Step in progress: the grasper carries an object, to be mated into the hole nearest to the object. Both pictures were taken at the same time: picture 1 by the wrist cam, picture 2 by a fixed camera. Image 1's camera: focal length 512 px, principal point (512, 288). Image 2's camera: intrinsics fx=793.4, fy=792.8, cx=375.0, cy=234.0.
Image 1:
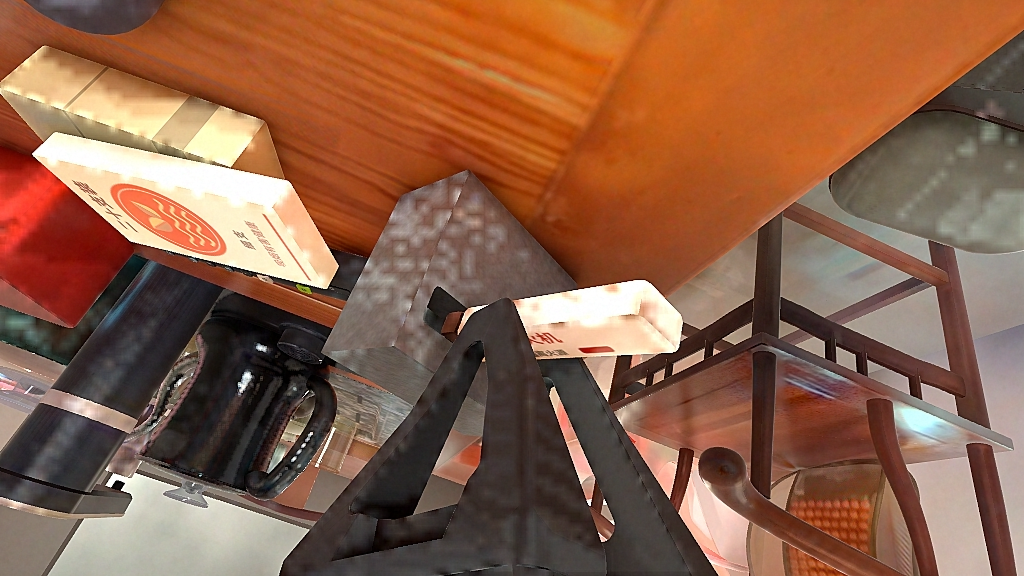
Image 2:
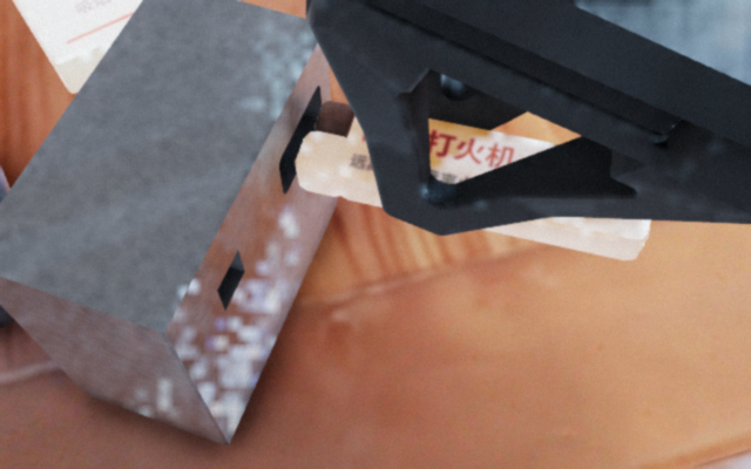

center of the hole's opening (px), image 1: (453, 320)
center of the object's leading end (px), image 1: (462, 337)
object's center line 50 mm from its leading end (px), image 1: (585, 324)
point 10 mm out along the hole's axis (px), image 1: (475, 317)
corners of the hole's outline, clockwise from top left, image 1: (436, 283), (482, 320), (470, 355), (421, 320)
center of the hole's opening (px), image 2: (302, 140)
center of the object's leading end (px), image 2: (307, 142)
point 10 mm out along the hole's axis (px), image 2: (343, 152)
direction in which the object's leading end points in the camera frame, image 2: [-0.96, -0.22, 0.16]
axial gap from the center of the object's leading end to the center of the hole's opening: 3.0 mm
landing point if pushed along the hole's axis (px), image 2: (294, 138)
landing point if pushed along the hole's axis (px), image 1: (455, 337)
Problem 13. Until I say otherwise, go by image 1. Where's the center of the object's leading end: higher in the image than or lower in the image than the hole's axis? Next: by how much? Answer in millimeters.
lower, 5.7 mm
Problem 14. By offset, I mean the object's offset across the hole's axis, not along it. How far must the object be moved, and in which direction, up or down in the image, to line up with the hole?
5.7 mm up
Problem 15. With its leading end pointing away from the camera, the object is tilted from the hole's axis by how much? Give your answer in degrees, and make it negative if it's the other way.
5
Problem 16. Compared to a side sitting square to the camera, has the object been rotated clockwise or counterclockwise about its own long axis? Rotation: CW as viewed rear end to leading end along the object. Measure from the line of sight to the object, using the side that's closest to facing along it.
clockwise
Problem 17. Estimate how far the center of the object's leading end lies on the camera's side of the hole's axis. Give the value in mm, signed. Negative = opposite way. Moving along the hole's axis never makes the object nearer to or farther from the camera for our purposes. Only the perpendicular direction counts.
-0.2
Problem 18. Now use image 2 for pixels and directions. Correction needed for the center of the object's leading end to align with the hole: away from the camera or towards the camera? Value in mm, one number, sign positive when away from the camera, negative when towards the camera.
5.7
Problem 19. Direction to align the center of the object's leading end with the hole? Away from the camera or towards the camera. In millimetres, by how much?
away, 5.7 mm
